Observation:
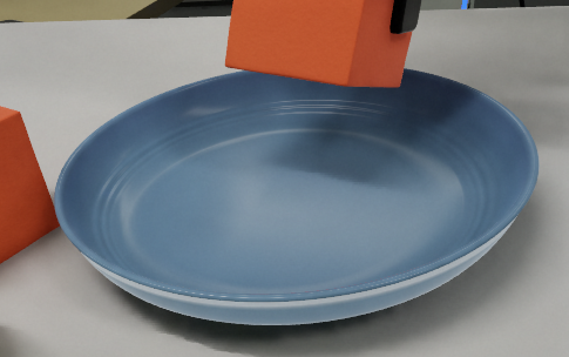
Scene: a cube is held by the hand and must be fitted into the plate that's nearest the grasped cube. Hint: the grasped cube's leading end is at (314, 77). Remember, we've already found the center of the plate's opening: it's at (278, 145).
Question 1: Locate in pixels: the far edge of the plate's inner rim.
(278, 66)
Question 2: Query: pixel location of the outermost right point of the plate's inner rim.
(518, 125)
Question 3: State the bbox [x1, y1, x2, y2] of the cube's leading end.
[222, 67, 400, 88]
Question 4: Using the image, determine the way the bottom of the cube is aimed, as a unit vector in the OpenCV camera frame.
[-0.12, 0.94, 0.32]
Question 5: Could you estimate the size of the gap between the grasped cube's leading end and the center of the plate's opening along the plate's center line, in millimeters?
17 mm
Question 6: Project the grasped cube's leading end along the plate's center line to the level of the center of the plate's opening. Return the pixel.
(315, 112)
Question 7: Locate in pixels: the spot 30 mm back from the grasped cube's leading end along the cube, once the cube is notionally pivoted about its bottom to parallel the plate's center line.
(311, 10)
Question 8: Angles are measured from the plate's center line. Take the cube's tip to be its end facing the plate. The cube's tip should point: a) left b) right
b
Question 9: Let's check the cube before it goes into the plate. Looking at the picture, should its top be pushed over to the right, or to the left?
Left
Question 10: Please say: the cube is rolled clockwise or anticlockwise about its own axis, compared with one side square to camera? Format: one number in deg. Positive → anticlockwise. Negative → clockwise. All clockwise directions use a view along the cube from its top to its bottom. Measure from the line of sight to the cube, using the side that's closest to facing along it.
-26
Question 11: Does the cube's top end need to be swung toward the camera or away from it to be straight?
The top end needs to be swung toward the camera.
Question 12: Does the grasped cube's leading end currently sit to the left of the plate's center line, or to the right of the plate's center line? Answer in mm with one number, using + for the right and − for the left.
17
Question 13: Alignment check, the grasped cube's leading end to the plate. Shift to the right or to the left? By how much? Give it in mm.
Left, 17 mm
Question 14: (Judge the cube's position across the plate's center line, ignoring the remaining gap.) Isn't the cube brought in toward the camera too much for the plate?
No
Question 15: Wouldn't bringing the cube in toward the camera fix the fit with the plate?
Yes
